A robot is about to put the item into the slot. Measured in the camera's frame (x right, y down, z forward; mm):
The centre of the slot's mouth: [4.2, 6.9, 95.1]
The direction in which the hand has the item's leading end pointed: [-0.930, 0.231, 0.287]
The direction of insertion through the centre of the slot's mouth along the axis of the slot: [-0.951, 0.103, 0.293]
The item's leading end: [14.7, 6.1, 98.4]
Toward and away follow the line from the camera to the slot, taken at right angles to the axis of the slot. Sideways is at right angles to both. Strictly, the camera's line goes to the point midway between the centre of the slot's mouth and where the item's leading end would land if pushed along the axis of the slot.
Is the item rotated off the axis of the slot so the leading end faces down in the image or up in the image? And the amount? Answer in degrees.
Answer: Down, 7°
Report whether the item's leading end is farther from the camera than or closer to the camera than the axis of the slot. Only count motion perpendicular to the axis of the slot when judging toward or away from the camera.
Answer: Farther
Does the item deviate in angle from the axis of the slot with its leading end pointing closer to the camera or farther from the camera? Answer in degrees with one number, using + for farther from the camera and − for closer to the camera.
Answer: 0
